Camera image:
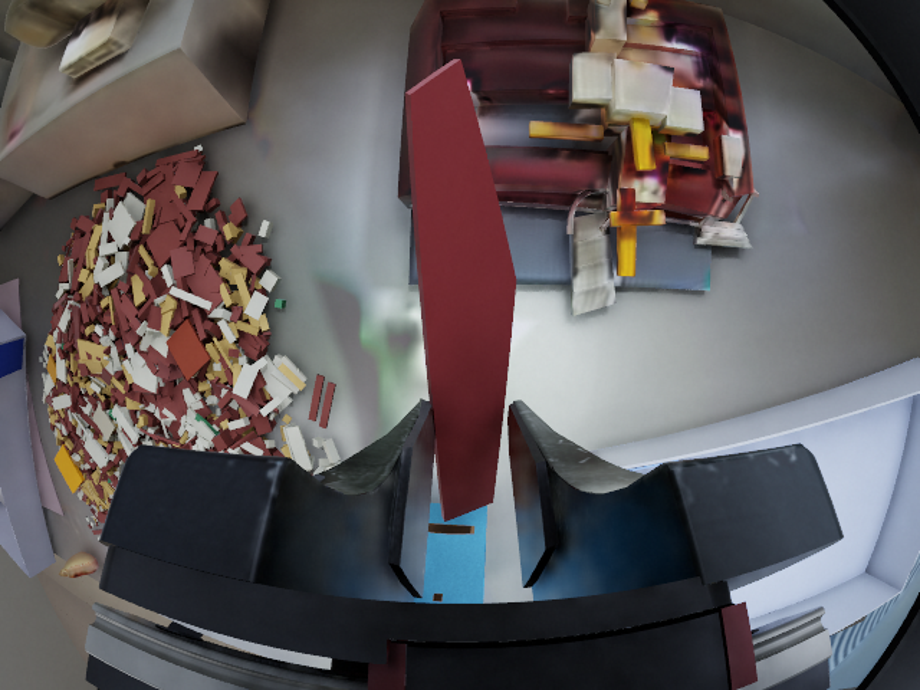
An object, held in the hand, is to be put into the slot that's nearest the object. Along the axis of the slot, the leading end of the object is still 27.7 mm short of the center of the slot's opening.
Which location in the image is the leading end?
[467, 509]
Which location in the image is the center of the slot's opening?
[445, 529]
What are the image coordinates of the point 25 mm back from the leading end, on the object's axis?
[467, 486]
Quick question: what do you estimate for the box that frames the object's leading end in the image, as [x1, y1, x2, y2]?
[441, 496, 493, 522]
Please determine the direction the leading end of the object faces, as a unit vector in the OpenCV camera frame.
[0.02, 0.76, 0.65]
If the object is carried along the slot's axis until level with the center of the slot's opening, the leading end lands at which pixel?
[467, 535]
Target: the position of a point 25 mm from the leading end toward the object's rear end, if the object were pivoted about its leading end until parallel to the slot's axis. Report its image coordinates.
[468, 480]
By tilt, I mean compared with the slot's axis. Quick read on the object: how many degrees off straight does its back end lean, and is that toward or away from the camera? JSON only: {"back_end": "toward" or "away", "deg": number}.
{"back_end": "toward", "deg": 7}
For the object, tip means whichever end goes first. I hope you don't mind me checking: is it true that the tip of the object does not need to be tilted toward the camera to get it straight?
No
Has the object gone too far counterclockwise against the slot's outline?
Yes
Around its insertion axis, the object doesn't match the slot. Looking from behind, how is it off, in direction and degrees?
Counter-clockwise by 28°
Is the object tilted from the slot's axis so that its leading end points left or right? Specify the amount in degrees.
1 degree right
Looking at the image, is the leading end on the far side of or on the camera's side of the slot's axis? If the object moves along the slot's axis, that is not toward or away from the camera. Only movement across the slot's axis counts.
camera's side
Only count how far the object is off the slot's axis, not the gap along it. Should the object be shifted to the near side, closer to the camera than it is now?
No
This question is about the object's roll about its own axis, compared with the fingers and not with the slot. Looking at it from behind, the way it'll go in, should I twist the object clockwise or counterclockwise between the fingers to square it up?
clockwise
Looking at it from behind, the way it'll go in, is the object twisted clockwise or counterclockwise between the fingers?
counterclockwise
